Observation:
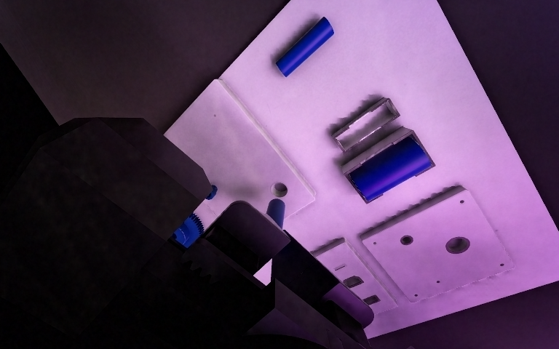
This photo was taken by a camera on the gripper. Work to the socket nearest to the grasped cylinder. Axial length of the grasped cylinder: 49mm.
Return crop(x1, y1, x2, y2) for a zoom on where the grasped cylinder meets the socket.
crop(220, 160, 320, 260)
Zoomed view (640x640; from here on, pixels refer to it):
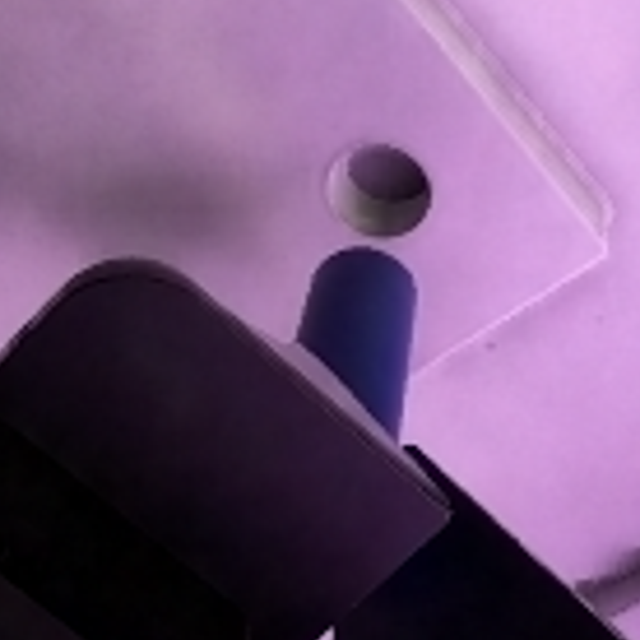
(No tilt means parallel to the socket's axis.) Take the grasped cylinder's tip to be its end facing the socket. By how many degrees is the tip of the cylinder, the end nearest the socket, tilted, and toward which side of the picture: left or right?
3° to the left
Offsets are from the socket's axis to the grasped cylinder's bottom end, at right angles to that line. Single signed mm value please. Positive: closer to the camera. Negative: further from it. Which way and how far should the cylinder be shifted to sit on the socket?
2.8
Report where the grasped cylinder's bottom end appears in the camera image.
(364, 293)
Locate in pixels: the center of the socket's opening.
(378, 192)
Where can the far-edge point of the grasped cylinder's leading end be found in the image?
(349, 337)
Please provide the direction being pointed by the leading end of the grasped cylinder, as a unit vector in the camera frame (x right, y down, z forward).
[0.09, -0.37, 0.92]
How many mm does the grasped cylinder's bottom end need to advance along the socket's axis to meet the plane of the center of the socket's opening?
26.4 mm
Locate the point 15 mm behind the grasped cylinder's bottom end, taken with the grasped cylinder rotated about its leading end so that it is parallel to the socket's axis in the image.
(346, 349)
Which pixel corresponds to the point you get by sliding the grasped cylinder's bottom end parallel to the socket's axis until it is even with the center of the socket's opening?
(389, 212)
